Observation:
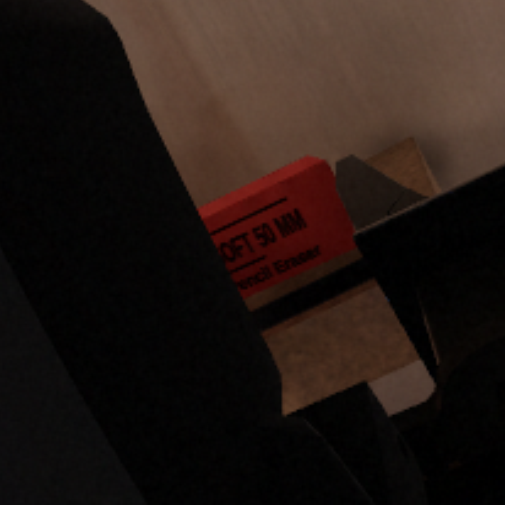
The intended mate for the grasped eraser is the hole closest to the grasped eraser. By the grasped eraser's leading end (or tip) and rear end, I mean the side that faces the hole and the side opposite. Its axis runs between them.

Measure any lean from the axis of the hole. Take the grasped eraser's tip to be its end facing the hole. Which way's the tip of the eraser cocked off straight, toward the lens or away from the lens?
Away
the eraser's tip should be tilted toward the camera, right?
yes
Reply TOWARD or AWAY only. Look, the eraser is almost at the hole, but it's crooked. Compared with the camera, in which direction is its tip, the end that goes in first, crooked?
AWAY
